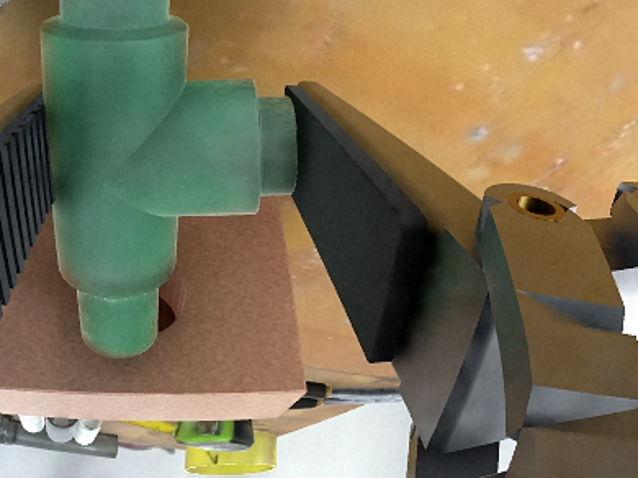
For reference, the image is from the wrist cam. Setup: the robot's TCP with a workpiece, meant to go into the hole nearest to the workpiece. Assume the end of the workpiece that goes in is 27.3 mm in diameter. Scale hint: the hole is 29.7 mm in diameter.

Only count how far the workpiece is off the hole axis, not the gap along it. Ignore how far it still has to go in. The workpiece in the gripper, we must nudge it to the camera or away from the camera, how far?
Away from the camera, 15.0 mm.
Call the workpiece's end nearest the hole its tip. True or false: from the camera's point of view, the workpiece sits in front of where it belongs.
True
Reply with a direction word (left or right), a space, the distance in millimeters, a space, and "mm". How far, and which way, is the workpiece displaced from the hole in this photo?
left 4.2 mm
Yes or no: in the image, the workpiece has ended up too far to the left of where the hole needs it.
Yes
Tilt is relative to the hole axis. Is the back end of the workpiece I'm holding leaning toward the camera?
No.
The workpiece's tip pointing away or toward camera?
toward
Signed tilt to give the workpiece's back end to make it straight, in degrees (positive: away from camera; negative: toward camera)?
-22°
